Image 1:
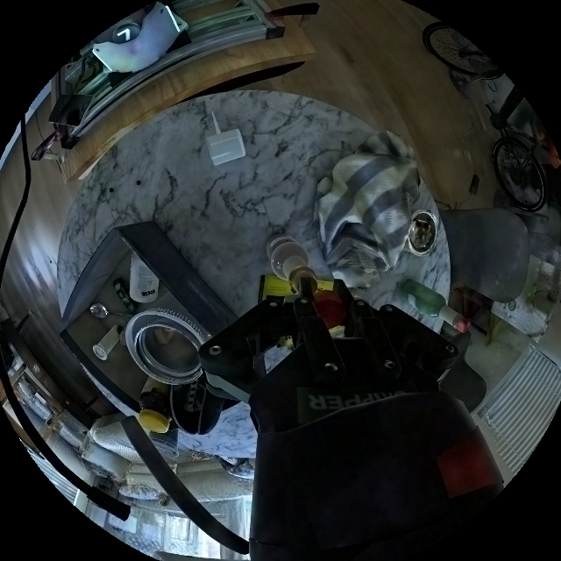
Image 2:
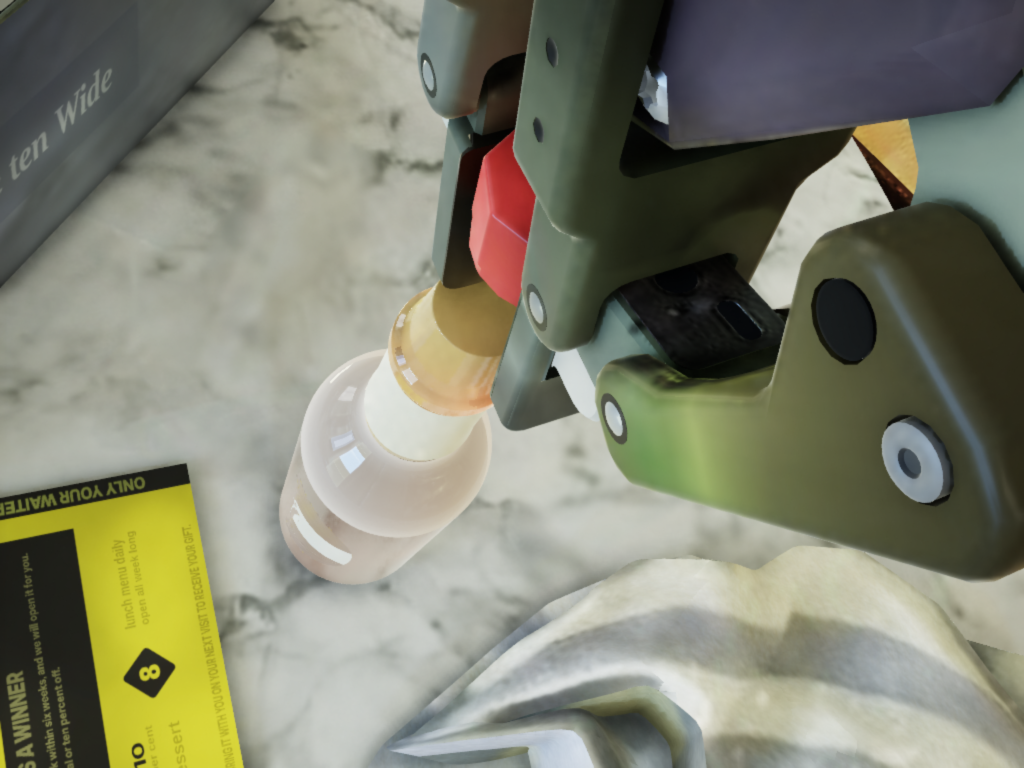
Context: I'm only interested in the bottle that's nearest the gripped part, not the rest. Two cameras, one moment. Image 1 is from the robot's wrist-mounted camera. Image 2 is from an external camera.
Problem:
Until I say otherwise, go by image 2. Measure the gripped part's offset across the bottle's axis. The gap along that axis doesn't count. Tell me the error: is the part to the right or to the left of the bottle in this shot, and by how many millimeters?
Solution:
To the right, 1.4 millimeters
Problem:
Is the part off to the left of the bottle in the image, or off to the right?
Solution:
It's off to the right.
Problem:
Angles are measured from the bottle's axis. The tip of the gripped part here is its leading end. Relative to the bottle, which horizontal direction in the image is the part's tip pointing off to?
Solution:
Right
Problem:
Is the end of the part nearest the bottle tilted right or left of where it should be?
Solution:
right
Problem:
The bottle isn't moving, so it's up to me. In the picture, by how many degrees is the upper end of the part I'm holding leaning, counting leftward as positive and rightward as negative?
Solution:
6°
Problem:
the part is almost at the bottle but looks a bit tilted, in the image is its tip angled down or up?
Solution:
its tip is angled down.
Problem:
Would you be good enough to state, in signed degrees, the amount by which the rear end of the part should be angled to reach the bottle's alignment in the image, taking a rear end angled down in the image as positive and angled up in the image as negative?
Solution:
+6°
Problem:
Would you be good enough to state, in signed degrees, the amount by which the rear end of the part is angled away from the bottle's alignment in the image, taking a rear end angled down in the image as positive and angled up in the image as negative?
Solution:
-6°
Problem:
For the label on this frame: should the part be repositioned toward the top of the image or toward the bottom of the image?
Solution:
Top
